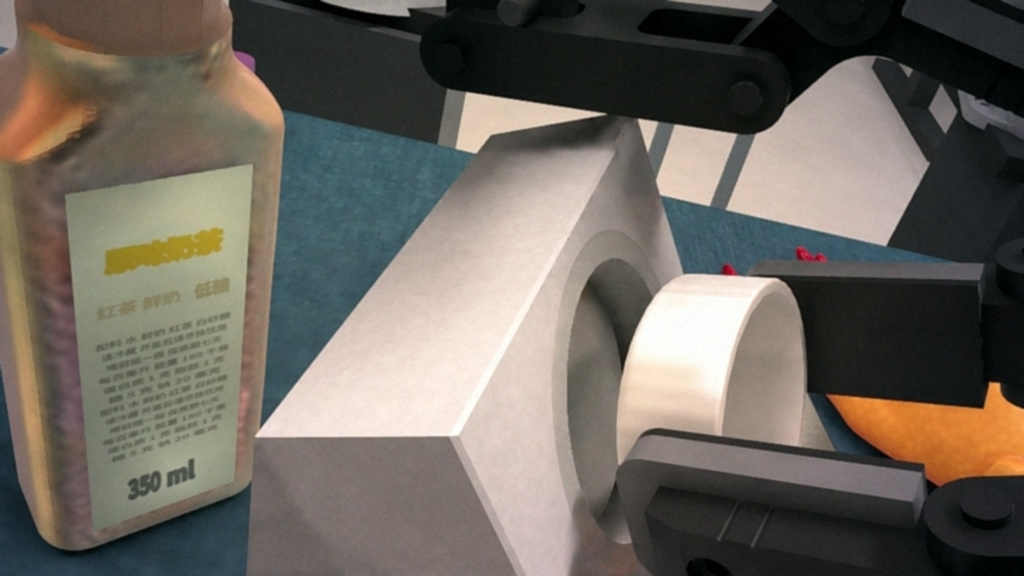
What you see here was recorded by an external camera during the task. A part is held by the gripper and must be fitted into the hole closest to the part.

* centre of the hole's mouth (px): (626, 398)
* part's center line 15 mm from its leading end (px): (763, 414)
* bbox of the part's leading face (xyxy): [611, 273, 718, 528]
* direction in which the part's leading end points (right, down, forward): [-0.83, -0.08, 0.55]
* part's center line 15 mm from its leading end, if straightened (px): (766, 397)
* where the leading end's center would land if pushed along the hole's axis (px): (636, 400)
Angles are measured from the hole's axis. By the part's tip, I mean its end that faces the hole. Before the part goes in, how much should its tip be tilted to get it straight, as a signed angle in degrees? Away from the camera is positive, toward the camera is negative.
-4.5°
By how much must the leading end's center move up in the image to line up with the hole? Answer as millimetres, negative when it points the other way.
0
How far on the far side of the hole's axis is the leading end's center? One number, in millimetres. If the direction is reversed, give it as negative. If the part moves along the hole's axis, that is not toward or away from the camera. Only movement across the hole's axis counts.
4
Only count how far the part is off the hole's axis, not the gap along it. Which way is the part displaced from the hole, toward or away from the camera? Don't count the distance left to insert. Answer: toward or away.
away
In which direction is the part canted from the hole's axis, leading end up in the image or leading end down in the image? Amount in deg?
up, 9.3 deg
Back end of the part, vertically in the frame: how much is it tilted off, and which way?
9.3°, down
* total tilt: 10.3 deg
